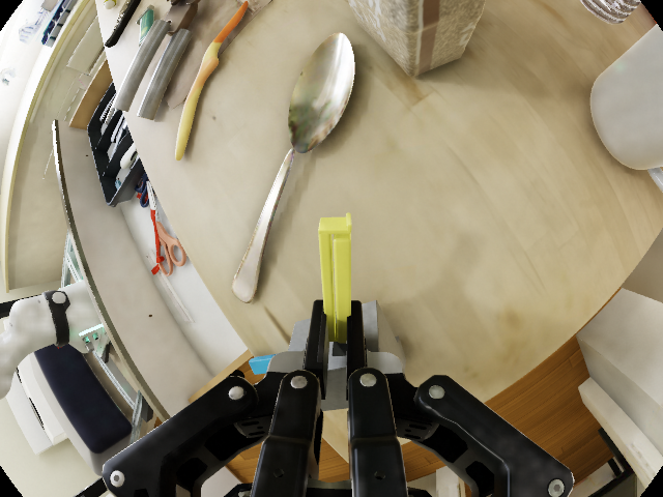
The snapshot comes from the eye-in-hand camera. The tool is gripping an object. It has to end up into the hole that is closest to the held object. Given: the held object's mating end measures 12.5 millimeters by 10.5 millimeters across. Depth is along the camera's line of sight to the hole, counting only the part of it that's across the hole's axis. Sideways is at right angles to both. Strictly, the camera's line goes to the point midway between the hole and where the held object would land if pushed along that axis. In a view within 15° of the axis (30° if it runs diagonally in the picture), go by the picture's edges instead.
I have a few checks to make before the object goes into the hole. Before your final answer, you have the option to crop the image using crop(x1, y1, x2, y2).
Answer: crop(260, 260, 430, 430)
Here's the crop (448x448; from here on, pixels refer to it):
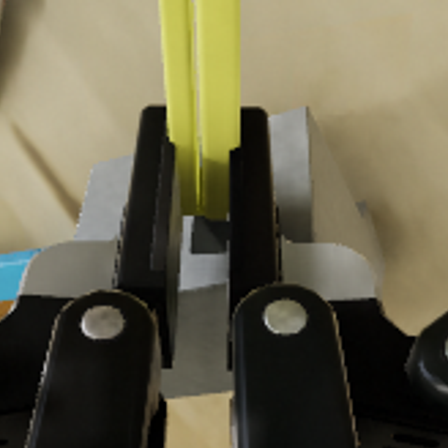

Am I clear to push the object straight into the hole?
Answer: No. Swing the object's back end 21° left and 10° away from the camera, pivoting on its leading end. Twist it 3° clockwise, as seen from its back end. Move the object 0.07 cm left and 0.22 cm away from the camera. Then push it straight in.

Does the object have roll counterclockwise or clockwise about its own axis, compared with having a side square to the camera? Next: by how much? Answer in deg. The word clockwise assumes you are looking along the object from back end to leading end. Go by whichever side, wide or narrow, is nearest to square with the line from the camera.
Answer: 2° clockwise

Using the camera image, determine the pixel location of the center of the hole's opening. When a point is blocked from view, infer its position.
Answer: (220, 224)

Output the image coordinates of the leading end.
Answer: (207, 198)

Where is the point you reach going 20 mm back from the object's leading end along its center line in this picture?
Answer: (204, 110)

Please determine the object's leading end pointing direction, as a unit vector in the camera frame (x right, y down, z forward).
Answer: [0.04, 0.87, 0.50]

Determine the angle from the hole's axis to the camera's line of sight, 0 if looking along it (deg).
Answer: 45

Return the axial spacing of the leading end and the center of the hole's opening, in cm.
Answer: 0.92

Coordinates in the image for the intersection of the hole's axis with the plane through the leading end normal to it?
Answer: (199, 193)

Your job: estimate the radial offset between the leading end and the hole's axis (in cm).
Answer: 0.23
